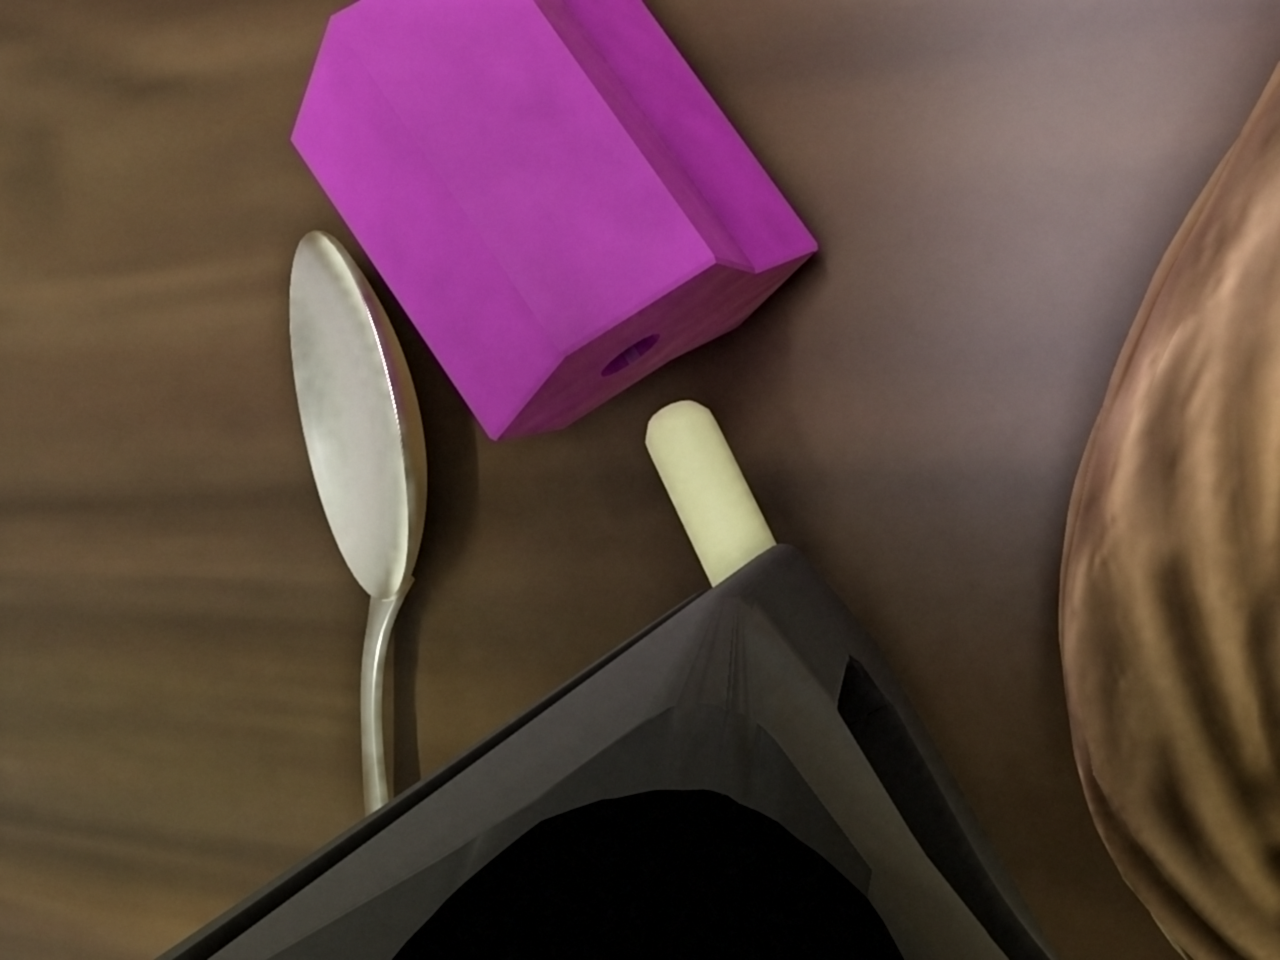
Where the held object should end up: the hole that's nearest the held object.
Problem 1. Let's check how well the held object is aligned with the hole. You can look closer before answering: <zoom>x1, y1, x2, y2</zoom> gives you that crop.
<zoom>510, 230, 950, 670</zoom>
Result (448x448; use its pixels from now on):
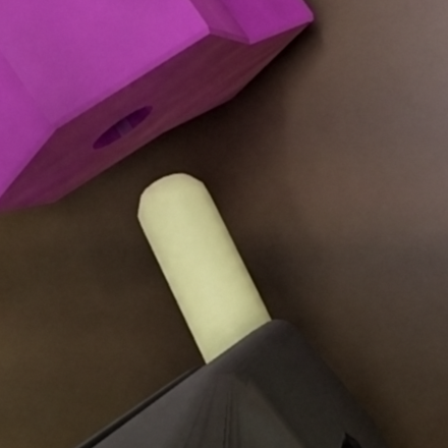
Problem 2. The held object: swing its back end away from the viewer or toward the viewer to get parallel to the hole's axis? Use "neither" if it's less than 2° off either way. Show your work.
If it were straight, the held object would be seen about 82° from end-on
It's seen about 63° from end-on
Its back end leans 82 - 63 = 19° toward the viewer, so its leading end points away from the viewer
Answer: Away
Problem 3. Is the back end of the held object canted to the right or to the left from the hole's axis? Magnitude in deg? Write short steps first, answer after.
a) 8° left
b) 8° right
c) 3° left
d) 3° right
Leading end at [164, 186]
10 mm back along its center line: [205, 270]
If it were straight, that would be at [221, 269]
The difference has a component of 14.3 px to the left
At about 10.37 px/mm, that's 14.3 / 10.37 = 1.4 mm
Its back end leans asin(1.4 / 10) = 8° that way, so its leading end points to the right
Answer: a
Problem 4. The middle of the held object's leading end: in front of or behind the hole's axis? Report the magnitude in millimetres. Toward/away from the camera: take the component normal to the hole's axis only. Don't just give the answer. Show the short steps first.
Leading end at [164, 186], hole at [122, 127]
Gap along the axis ≈ 9.2 mm
Pushed straight in, it lands at [112, 111]
Its miss has a component of 18.9 px toward the viewer
Scale that way ≈ 2.04 px/mm
Offset = 18.9 / 2.04 = 9.3 mm
Answer: In front, 9.3 mm
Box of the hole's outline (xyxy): [91, 105, 153, 149]
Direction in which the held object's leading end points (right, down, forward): [-0.37, -0.83, 0.41]
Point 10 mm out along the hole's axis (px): [174, 203]
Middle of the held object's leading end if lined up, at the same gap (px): [170, 196]
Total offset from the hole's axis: 9.2 mm
